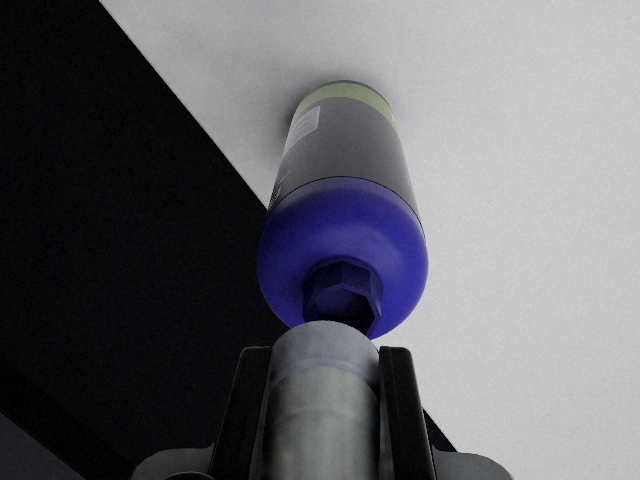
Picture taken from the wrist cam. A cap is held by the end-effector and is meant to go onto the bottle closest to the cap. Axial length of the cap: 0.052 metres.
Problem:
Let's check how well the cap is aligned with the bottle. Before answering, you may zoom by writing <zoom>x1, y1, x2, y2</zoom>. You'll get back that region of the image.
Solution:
<zoom>210, 200, 490, 480</zoom>
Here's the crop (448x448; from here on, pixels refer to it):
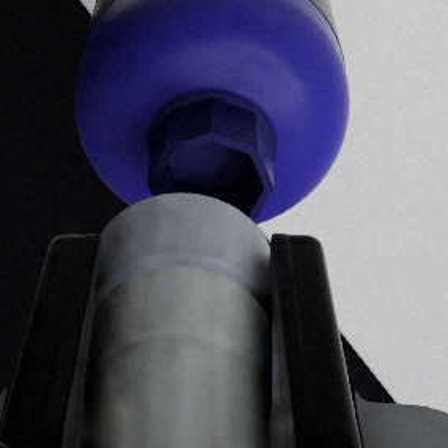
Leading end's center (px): (182, 269)
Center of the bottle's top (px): (210, 185)
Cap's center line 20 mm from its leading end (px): (178, 369)
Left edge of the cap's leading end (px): (91, 266)
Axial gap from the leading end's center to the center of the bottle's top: 0.021 m
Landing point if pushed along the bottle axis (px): (186, 182)
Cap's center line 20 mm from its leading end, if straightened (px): (177, 379)

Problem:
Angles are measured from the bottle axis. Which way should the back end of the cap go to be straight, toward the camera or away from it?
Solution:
Away from the camera, by 4°.

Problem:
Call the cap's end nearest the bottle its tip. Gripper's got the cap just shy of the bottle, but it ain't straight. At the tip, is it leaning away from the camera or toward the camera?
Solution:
Away

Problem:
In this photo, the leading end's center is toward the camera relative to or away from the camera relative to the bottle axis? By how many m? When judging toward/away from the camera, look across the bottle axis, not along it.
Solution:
0.000 m

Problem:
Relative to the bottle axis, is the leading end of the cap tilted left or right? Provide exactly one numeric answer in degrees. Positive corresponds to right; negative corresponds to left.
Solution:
0

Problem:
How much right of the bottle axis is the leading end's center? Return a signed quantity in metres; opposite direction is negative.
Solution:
-0.004

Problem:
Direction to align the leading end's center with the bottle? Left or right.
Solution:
Right
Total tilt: 5°
